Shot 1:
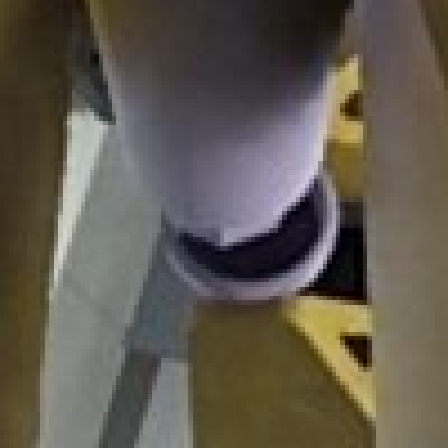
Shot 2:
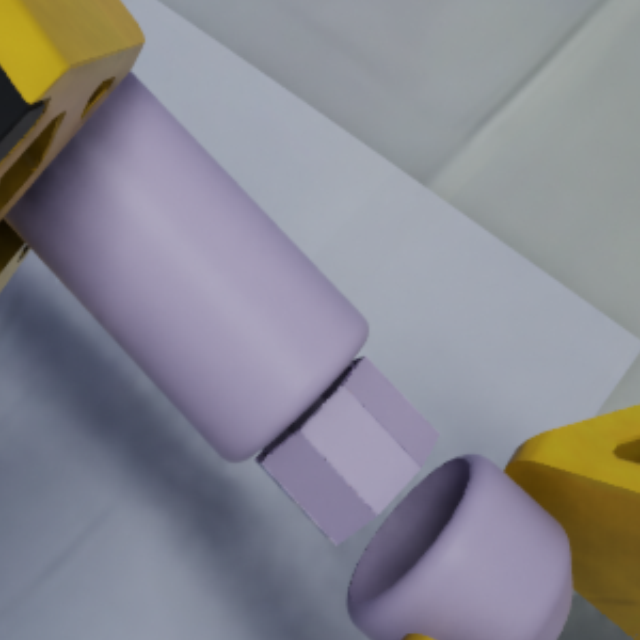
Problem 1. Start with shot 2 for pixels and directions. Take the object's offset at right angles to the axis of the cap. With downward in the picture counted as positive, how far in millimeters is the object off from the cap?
-1.2 mm
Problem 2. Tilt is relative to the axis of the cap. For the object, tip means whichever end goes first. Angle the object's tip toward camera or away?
away
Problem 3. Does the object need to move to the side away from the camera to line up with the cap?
No
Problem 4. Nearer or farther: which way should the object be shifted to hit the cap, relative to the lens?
Nearer
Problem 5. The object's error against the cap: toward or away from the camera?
Away
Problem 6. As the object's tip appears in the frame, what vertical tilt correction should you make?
Tip tilted up
